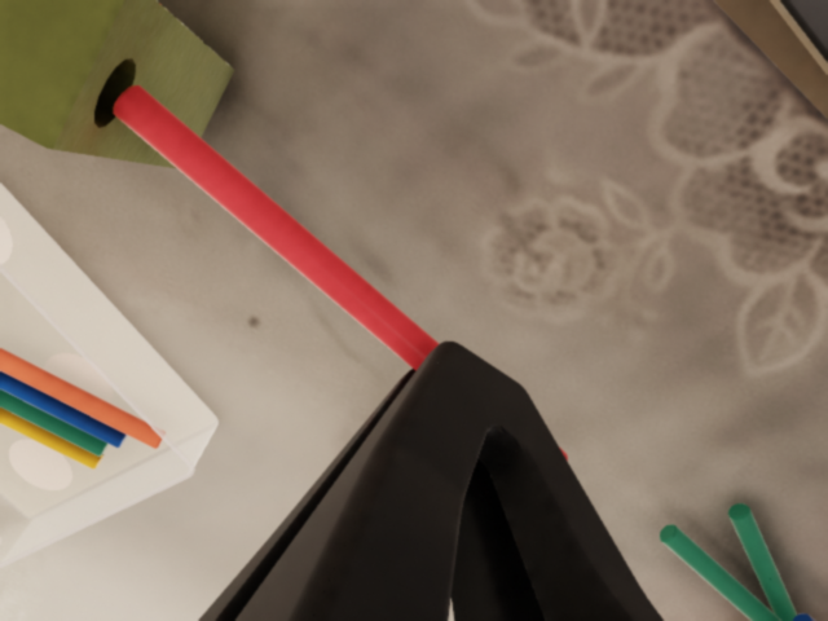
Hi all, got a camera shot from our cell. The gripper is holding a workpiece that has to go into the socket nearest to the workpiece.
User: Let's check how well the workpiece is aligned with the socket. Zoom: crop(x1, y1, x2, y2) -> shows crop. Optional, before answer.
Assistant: crop(0, 0, 320, 320)
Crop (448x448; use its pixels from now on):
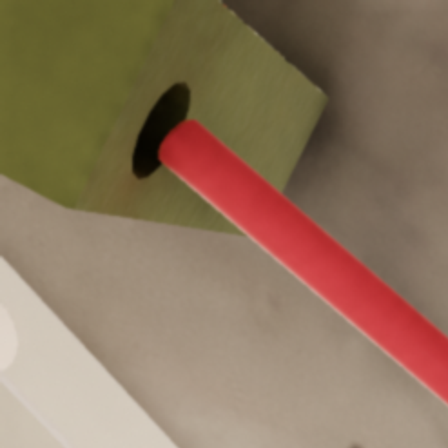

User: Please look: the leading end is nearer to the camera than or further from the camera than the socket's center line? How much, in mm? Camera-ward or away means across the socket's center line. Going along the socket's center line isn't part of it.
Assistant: 0.4 mm nearer

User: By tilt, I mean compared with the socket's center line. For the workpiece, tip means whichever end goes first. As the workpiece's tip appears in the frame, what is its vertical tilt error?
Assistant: Tip tilted up

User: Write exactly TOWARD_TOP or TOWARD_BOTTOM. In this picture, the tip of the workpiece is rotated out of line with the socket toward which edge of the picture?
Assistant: TOWARD_TOP

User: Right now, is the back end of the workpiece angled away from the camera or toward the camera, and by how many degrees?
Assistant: Away from the camera, 3 degrees

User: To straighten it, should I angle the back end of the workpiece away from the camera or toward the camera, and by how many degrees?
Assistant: Toward the camera, 3 degrees

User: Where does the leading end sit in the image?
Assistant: (174, 137)

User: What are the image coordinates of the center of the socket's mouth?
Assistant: (161, 131)

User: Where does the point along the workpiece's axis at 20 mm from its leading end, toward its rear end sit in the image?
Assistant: (349, 286)

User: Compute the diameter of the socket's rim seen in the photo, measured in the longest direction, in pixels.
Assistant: 108

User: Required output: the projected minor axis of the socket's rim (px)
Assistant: 37

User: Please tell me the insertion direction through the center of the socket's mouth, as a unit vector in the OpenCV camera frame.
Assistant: [-0.88, -0.47, -0.10]

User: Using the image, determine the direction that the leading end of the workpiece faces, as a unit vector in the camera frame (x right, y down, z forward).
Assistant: [-0.75, -0.65, -0.15]

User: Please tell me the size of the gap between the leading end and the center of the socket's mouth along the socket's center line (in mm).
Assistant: 1.3

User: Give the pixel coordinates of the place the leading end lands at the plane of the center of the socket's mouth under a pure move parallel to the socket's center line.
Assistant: (160, 129)
